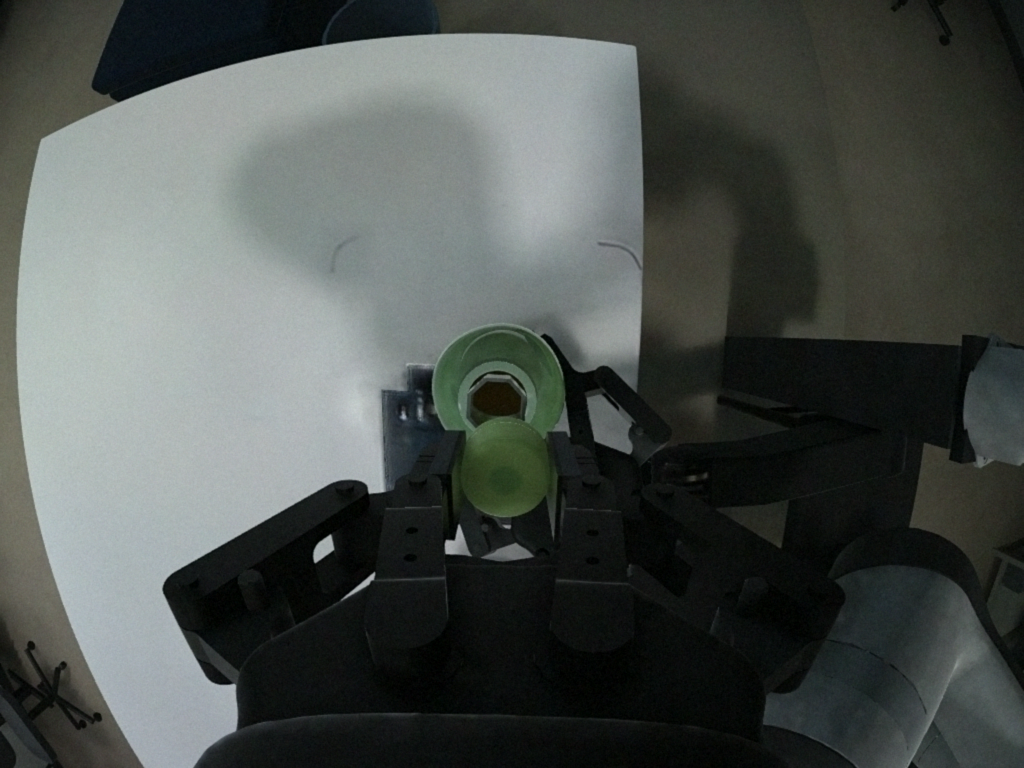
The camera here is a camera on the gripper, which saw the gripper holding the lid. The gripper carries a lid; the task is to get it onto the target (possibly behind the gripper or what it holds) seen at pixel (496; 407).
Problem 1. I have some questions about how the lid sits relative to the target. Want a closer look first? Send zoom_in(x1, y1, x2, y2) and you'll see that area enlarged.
zoom_in(390, 290, 620, 520)
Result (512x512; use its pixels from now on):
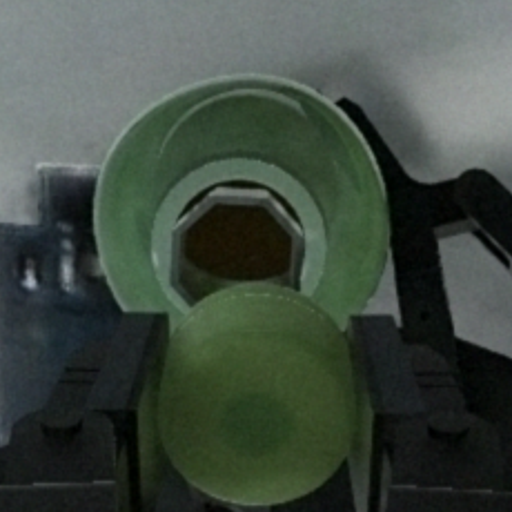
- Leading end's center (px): (258, 370)
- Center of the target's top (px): (236, 262)
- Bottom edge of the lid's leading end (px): (258, 450)
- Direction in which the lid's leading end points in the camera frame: [0.00, -0.28, 0.96]
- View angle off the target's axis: 9°
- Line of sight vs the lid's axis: 25°

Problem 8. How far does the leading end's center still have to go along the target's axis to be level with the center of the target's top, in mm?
Unclear when looking along the axis: about 7 to 25 mm. A look from the side would settle it.
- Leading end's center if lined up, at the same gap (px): (234, 277)
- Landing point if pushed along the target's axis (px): (257, 347)
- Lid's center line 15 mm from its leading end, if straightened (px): (258, 397)

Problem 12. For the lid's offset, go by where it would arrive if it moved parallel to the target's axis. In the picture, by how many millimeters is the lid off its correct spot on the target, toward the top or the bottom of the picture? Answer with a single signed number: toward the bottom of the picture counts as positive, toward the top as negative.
+14.9 mm

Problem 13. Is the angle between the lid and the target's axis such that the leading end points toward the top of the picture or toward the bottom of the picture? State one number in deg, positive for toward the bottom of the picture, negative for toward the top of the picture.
-10

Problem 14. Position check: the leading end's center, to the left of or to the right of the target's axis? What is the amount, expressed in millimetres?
Right, 3.5 mm
